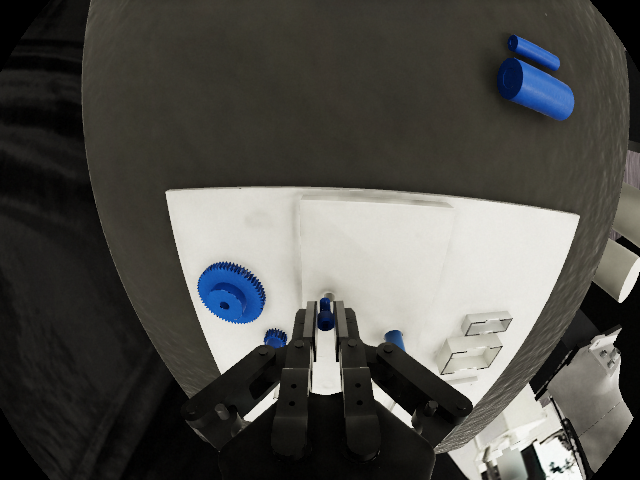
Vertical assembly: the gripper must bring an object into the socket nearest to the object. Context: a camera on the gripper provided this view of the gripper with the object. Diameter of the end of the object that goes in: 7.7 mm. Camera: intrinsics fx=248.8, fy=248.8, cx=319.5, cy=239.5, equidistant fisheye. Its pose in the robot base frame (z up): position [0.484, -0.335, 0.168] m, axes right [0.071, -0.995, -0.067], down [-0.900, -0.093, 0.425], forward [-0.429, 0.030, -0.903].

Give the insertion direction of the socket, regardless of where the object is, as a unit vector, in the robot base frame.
[0.00, 0.00, -1.00]

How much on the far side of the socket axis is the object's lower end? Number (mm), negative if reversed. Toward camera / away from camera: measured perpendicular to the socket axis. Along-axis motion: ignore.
0.3

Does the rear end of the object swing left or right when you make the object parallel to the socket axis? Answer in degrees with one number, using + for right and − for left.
-4

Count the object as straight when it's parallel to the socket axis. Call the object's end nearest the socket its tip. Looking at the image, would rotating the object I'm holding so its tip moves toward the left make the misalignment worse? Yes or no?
Yes

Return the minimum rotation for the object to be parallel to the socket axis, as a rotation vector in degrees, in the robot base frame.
[-4, -4, 0]

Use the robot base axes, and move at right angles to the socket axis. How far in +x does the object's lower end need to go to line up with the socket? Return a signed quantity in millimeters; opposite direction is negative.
0.4

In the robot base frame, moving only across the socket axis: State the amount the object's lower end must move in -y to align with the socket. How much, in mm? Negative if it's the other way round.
2.9

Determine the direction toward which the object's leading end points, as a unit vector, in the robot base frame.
[-0.07, 0.07, -1.00]

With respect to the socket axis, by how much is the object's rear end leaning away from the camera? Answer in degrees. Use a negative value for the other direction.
-4

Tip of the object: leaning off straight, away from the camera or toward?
Away
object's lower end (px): (324, 301)
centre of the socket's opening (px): (328, 297)
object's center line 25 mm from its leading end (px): (325, 323)
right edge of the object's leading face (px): (330, 301)
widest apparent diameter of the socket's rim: 12 px
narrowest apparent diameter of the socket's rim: 9 px
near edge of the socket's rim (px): (329, 293)
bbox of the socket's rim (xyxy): [323, 293, 334, 302]
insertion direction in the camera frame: [0.07, -0.43, 0.90]
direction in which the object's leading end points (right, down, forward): [-0.01, -0.37, 0.93]
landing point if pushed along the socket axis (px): (325, 297)
